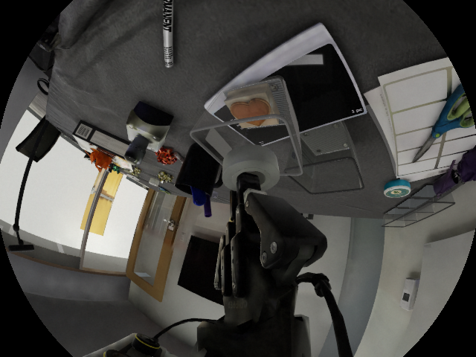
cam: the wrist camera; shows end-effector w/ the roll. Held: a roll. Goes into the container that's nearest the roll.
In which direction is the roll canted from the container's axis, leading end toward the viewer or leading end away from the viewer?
Away
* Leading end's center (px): (250, 163)
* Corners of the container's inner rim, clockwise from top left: (188, 133), (282, 117), (302, 175), (233, 174)
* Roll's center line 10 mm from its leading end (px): (250, 171)
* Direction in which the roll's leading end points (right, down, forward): [-0.01, -0.83, 0.56]
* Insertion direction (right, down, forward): [0.23, -0.91, 0.36]
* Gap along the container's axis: 11.8 mm
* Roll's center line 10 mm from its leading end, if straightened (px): (248, 172)
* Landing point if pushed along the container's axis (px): (252, 153)
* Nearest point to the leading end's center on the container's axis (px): (247, 164)
